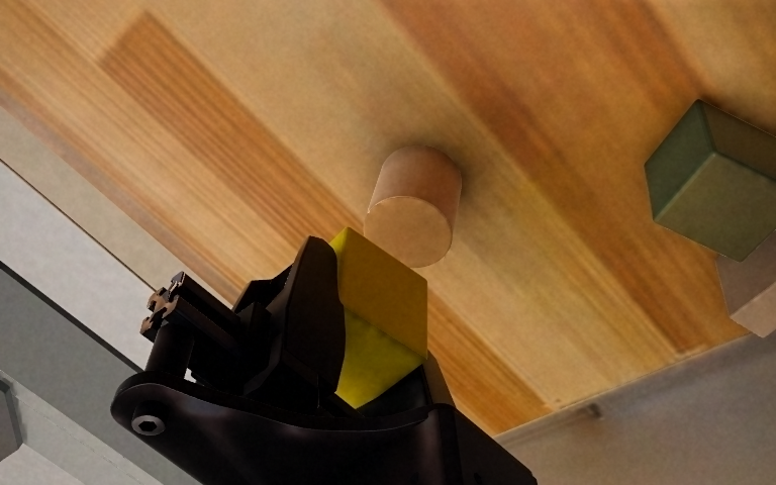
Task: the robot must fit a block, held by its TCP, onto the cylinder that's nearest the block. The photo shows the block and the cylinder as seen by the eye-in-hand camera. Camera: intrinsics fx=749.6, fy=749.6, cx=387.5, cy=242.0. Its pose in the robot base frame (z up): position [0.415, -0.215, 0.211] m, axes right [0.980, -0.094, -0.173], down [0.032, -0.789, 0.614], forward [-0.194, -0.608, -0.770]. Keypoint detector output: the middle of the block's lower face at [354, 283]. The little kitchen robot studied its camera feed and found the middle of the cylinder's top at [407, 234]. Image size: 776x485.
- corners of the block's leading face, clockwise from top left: [280, 287], [347, 223], [429, 279], [359, 337]
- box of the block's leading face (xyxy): [280, 223, 429, 337]
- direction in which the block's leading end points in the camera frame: [0.04, -0.62, 0.78]
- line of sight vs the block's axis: 41.8°
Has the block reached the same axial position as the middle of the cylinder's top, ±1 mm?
no
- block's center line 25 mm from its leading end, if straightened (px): [332, 351]
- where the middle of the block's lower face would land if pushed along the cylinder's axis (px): [378, 207]
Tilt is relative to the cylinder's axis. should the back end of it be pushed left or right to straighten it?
left
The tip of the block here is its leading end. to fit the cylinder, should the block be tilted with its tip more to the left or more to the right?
right
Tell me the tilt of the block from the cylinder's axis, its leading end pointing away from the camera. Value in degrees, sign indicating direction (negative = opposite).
1.8
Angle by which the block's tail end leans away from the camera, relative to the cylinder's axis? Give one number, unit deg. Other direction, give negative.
-1.8
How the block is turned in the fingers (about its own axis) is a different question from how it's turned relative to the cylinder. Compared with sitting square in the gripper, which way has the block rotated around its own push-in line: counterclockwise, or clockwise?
It has rotated counterclockwise, by 10.2 degrees.
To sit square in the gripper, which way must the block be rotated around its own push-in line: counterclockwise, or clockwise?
It must be rotated clockwise, by 10.2 degrees.
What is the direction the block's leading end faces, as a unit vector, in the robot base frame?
[-0.13, 0.01, -0.99]
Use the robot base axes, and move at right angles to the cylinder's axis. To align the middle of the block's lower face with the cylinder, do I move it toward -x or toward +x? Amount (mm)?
+x, 8.1 mm
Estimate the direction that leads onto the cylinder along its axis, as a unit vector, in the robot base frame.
[0.00, 0.00, -1.00]
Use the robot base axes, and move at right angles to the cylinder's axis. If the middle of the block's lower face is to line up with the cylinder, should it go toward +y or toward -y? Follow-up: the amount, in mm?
-y, 10.0 mm
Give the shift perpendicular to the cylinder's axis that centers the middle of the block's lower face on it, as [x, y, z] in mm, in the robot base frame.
[8.1, -10.0, 0.0]
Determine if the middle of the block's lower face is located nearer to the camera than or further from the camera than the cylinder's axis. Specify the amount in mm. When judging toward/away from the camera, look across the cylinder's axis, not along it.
nearer, 7.0 mm
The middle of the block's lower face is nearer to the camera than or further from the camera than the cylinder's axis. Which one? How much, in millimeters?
nearer, 7.0 mm
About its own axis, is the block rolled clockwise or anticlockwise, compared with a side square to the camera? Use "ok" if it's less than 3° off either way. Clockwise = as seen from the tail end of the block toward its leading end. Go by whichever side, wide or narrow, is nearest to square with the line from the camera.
clockwise
